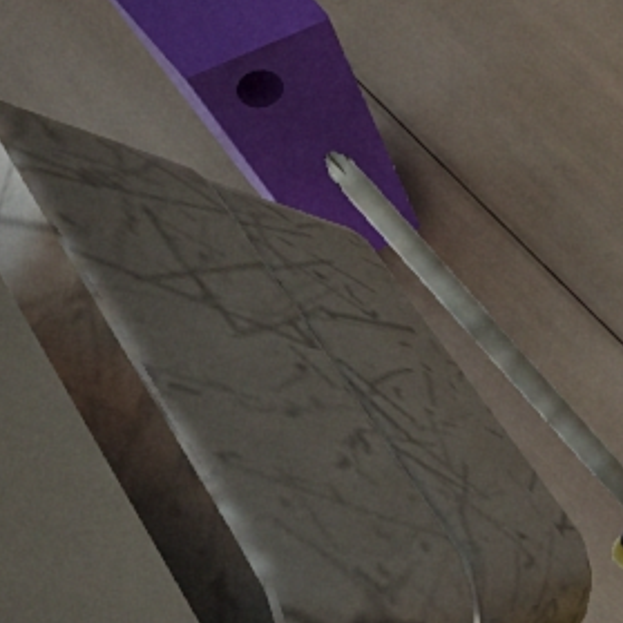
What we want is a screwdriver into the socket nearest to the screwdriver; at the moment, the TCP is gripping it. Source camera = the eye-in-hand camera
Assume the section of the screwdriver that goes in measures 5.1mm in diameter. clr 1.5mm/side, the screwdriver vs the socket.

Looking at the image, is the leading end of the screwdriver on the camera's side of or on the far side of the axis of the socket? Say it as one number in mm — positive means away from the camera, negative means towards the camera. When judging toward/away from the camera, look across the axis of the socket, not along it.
2
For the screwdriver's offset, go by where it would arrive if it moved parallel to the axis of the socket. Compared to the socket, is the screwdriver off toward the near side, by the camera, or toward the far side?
Toward the far side, 2 mm.
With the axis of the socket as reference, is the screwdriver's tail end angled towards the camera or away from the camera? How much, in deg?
1° away
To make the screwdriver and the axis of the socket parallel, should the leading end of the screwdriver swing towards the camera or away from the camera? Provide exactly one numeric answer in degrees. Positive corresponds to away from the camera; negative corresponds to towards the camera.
1
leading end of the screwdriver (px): (328, 154)
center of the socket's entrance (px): (260, 89)
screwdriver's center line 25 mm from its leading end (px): (414, 251)
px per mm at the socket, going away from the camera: 4.8
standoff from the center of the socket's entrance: 16 mm
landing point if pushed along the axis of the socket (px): (274, 92)
